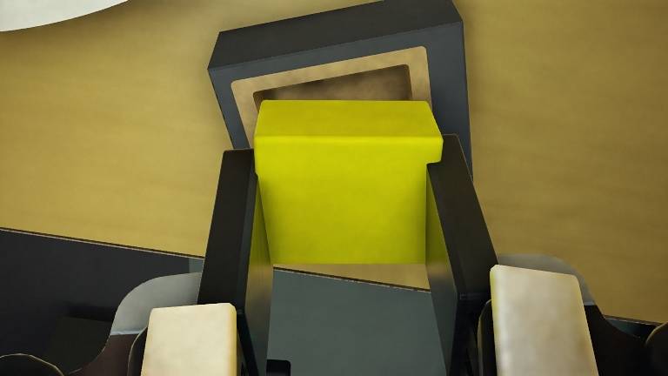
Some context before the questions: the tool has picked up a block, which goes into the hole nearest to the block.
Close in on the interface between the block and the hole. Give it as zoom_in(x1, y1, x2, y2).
zoom_in(210, 0, 490, 280)
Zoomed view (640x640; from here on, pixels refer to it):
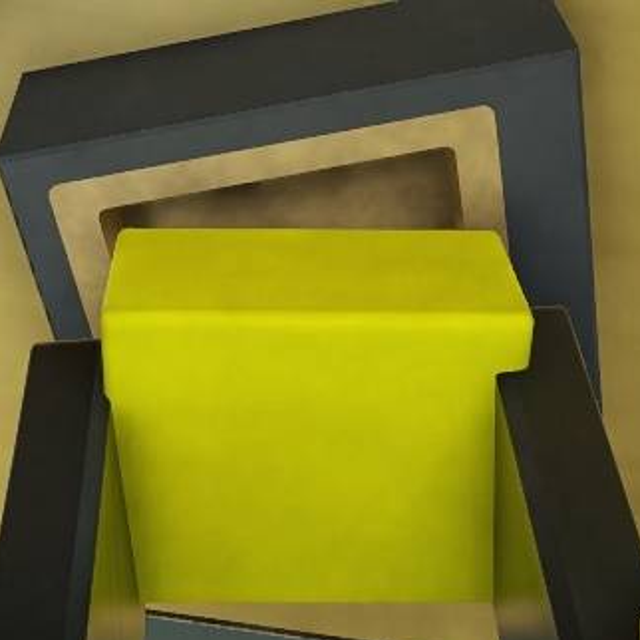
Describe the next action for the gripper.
Swing the block's tail end 6° further from the camera, pivoting on its leading end. Roll it 12° anticlockwise, as seen from its tail end. Move the block 0.0005 m further from the camera. Then slide it straight in.
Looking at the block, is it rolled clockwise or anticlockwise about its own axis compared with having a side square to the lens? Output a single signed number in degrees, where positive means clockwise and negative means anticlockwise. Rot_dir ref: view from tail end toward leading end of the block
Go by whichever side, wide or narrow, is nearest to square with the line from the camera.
+5
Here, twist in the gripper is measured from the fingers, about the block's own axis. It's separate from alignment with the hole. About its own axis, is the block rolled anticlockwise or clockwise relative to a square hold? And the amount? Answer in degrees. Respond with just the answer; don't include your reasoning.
5° clockwise
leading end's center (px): (305, 366)
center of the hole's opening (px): (300, 306)
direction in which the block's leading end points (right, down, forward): [-0.02, -0.50, 0.87]
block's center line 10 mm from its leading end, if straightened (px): (310, 433)
